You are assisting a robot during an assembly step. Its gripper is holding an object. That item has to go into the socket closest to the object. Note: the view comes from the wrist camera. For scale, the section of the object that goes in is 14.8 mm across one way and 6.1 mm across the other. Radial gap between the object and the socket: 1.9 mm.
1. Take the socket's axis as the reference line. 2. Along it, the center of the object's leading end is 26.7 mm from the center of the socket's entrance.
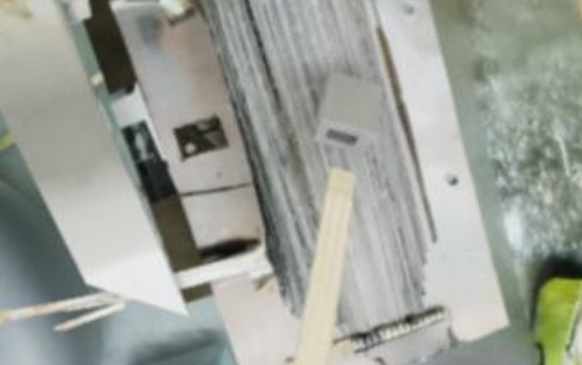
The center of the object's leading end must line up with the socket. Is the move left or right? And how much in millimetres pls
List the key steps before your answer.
Leading end at (341, 173), socket at (341, 137)
Gap along the axis ≈ 26.7 mm
Pushed straight in, it lands at (348, 133)
Its miss has a component of 6.2 px right
Scale that way ≈ 1.69 px/mm
Offset = 6.2 / 1.69 = 3.7 mm
Answer: left, 3.7 mm
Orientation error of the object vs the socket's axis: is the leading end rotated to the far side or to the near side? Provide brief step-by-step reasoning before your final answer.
If it were straight, the object would be seen about 61° from end-on
It's seen about 49° from end-on
Its back end leans 61 - 49 = 12° to the near side, so its leading end points to the far side
Answer: far side
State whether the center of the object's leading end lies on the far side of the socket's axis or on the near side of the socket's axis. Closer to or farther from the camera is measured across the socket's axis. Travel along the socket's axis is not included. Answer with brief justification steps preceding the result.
Leading end at (341, 173), socket at (341, 137)
Gap along the axis ≈ 26.7 mm
Pushed straight in, it lands at (348, 133)
Its miss has a component of 5.3 px to the near side
Scale that way ≈ 0.98 px/mm
Offset = 5.3 / 0.98 = 5.4 mm
Answer: near side
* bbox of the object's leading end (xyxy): [328, 166, 355, 179]
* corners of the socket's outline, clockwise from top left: (328, 128), (358, 137), (353, 145), (324, 137)
